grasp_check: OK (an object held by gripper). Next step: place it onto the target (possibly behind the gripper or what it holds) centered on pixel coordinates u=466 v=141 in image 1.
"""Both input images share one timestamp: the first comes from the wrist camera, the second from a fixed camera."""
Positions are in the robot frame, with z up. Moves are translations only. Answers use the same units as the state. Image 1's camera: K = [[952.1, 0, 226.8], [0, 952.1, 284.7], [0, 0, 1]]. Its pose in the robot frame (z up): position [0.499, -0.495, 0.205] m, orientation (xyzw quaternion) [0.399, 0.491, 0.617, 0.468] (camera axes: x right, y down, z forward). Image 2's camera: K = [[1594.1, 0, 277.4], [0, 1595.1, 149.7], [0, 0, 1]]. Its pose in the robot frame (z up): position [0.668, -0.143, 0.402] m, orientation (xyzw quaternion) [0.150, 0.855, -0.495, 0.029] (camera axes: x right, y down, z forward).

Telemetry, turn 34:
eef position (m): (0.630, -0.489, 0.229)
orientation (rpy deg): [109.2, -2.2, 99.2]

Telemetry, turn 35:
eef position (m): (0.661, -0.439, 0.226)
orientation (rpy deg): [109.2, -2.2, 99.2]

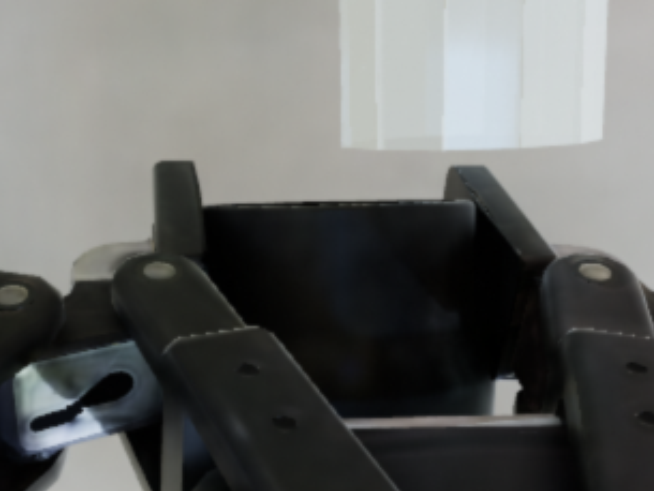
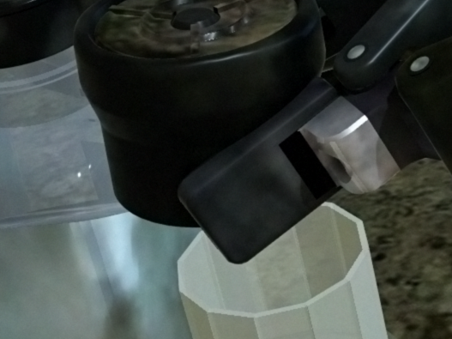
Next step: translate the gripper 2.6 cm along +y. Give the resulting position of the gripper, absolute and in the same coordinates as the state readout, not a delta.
(0.661, -0.413, 0.226)
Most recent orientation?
[109.2, -2.2, 99.2]
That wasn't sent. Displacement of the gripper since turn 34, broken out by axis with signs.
(0.031, 0.050, -0.003)
